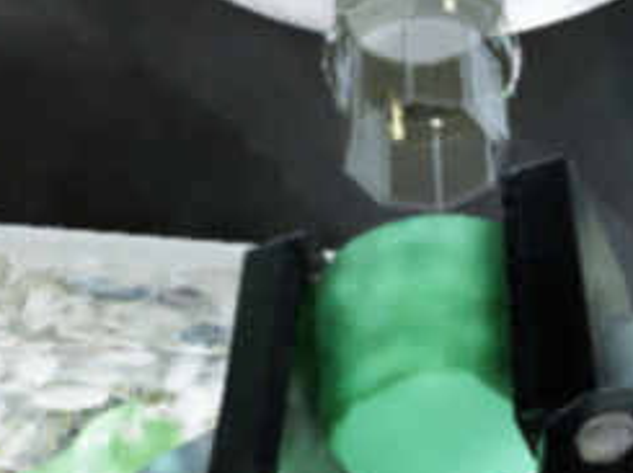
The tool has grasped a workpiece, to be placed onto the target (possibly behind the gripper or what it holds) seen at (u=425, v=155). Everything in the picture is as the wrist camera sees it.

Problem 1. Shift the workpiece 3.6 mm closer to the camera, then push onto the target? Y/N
No. That move goes the wrong way. Swing the workpiece's rear end 3 degrees left and 3 degrees closer to the camera, pivoting on its leading end. Move the workpiece 3.6 mm farther from the camera. Then slide it straight on.
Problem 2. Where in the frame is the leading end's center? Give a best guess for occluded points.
[433, 290]
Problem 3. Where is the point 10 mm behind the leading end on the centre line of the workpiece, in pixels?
[441, 367]
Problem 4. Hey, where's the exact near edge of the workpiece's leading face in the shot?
[430, 212]
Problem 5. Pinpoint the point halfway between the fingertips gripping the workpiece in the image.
[438, 266]
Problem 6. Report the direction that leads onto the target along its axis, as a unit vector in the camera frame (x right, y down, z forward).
[0.00, -0.67, 0.74]
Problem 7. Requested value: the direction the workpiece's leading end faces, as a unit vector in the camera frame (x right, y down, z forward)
[-0.05, -0.70, 0.71]
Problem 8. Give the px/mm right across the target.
8.2
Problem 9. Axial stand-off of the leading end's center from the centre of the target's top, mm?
24.9 mm
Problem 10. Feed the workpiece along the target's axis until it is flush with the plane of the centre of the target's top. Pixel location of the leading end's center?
[426, 134]
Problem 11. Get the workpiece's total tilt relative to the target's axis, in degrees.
4
